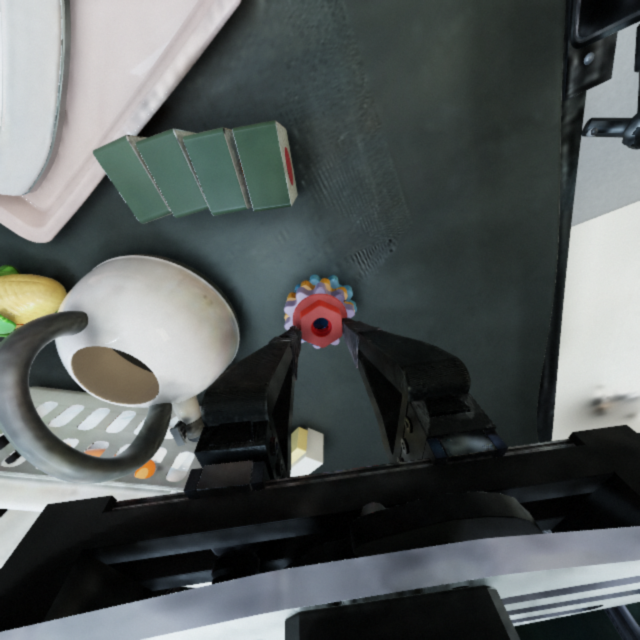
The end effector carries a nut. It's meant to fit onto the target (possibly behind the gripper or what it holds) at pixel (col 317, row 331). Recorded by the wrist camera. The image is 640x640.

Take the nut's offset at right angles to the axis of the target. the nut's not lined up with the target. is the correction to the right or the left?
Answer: to the left

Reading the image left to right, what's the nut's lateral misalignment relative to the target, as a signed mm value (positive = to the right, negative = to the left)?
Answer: +1.2 mm

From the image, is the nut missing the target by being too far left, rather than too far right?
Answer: No

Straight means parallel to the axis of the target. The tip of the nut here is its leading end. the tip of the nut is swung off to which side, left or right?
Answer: left

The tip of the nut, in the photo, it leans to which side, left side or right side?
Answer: left

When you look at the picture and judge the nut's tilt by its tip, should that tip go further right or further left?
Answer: The tip should go further right.

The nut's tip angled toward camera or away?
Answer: away

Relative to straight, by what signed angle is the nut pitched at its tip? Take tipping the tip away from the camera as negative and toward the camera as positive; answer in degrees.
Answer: -11°

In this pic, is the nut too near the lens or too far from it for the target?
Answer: Too near

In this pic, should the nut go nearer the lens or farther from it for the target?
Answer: Farther
